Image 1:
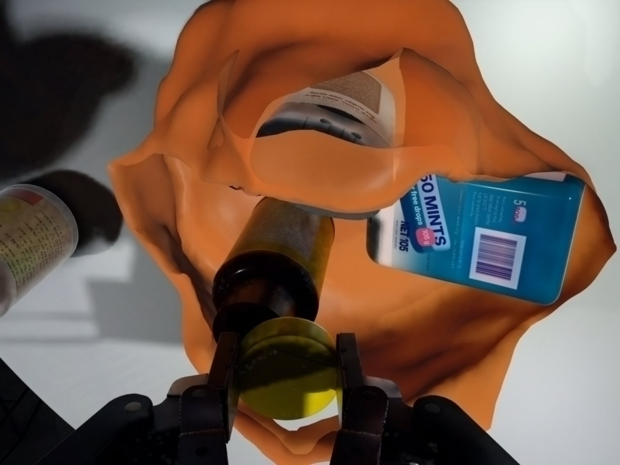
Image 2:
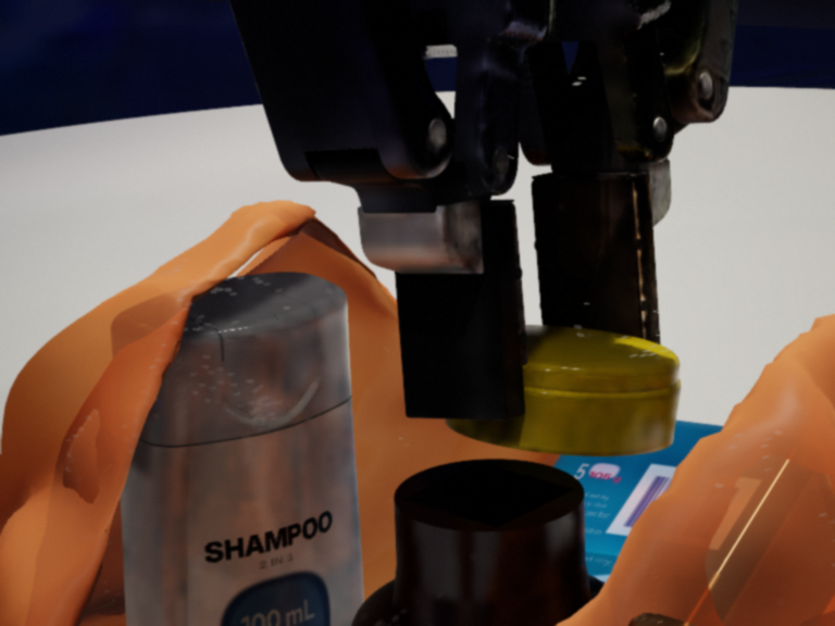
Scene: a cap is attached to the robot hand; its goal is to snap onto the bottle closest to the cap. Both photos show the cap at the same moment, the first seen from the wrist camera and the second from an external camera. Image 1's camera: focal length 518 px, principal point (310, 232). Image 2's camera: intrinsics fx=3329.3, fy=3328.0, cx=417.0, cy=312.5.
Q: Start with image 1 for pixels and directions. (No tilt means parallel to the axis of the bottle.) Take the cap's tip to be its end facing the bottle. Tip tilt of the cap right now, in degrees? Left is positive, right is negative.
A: +11°

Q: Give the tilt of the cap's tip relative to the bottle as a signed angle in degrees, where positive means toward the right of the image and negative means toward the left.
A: -11°
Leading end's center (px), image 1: (287, 357)
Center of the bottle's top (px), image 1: (250, 334)
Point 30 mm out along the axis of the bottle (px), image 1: (230, 386)
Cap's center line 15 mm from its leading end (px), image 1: (288, 384)
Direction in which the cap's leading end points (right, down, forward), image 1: [-0.05, -0.46, 0.89]
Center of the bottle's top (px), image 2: (489, 494)
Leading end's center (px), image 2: (559, 429)
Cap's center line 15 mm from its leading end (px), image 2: (566, 345)
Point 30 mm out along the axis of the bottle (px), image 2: (484, 330)
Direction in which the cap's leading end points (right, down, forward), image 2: [-0.08, 0.98, 0.18]
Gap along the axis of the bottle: 6.9 mm
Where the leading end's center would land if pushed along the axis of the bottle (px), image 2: (559, 466)
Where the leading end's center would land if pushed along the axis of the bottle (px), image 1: (290, 346)

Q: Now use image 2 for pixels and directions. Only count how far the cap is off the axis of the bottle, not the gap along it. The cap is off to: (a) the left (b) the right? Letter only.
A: b

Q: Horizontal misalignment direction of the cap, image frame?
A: right
